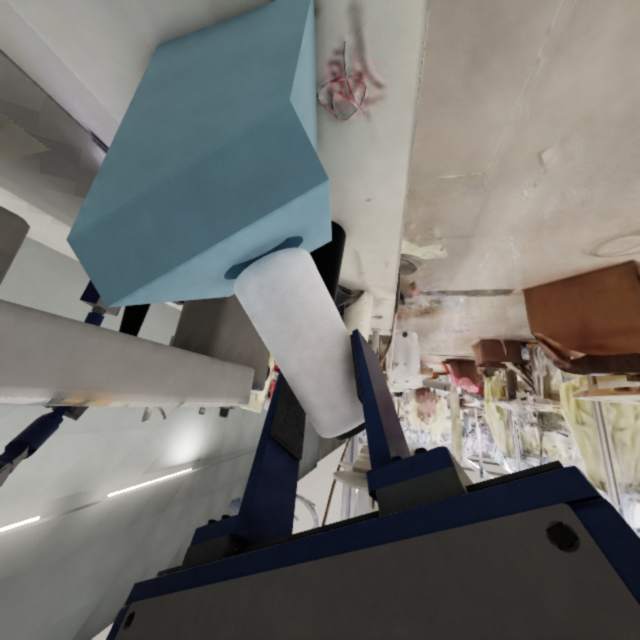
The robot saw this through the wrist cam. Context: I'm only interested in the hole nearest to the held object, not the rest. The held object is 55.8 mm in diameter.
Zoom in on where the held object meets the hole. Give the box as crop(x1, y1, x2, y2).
crop(170, 190, 480, 500)
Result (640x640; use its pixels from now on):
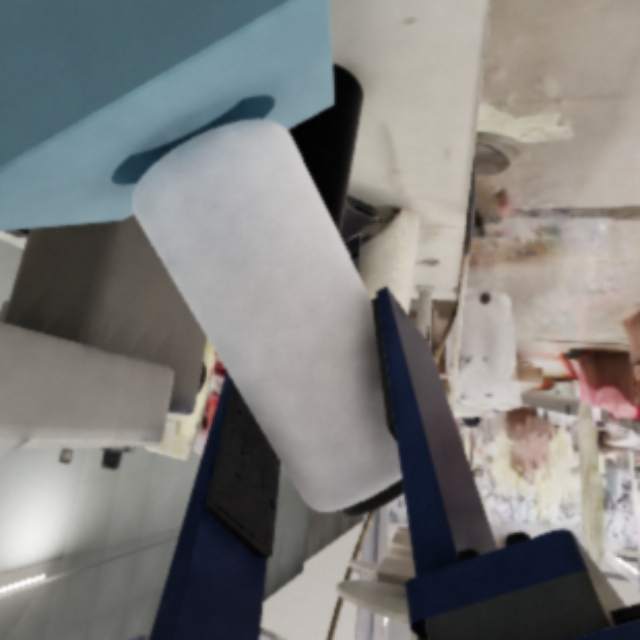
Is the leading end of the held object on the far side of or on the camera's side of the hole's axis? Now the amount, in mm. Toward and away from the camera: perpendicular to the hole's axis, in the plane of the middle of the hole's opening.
Hard to tell from this view: probably between 3.0 mm to the camera's side and 10.0 mm to the far side. A closer look or another angle would help.
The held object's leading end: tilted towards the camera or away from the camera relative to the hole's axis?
away
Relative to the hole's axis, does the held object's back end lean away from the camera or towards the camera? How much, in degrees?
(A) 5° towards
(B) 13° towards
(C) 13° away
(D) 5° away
B
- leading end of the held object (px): (208, 165)
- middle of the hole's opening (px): (196, 142)
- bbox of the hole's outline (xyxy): [111, 95, 275, 184]
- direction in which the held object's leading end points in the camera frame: [-0.48, -0.87, 0.13]
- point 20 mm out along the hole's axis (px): (225, 197)
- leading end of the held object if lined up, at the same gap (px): (208, 165)
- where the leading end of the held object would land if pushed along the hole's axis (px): (196, 142)
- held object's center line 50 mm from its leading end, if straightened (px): (280, 300)
